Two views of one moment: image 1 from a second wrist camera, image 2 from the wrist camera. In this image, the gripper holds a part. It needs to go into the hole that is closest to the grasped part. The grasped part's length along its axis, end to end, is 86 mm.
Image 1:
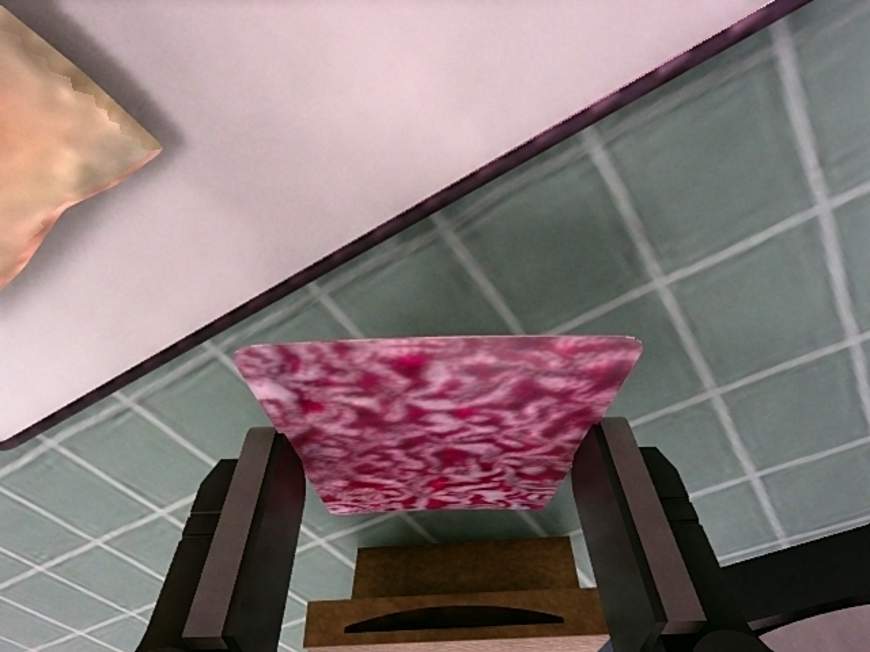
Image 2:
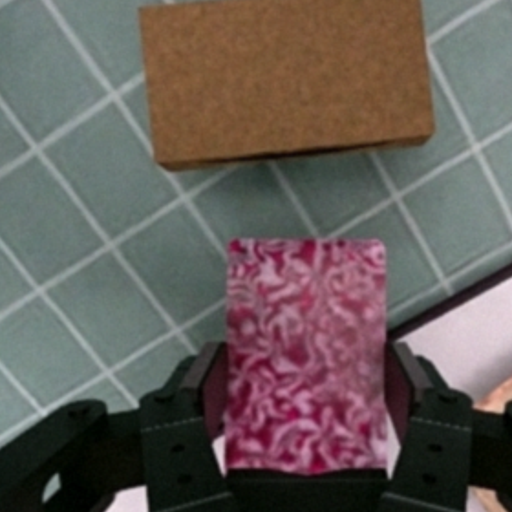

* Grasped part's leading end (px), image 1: (438, 510)
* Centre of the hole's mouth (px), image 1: (451, 616)
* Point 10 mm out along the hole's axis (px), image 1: (448, 610)
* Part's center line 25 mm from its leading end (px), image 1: (438, 481)
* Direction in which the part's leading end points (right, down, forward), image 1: [0.00, 0.55, 0.83]
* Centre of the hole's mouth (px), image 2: (297, 154)
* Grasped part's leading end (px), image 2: (306, 239)
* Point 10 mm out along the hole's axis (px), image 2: (300, 185)
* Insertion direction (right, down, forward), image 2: [-0.11, -0.99, 0.01]
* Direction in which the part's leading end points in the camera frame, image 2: [0.00, -1.00, 0.09]
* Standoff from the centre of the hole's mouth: 24.8 mm
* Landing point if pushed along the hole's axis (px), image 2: (299, 170)
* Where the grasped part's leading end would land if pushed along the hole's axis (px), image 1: (447, 537)

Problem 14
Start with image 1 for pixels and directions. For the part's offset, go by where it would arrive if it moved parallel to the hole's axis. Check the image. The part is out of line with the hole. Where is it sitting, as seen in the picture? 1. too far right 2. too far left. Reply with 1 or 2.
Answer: 2

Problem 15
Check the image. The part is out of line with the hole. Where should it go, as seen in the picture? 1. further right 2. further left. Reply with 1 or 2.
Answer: 1

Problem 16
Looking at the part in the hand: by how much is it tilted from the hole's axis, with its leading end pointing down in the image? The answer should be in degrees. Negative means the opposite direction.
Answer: -4.0

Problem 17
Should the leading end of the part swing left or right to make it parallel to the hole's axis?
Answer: Right

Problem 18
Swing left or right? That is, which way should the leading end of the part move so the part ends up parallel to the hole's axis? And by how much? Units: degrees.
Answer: 6.5° right

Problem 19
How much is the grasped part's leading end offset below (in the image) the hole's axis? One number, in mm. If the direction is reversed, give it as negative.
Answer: -21.4

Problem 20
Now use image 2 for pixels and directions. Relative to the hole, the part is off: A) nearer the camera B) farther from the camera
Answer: B
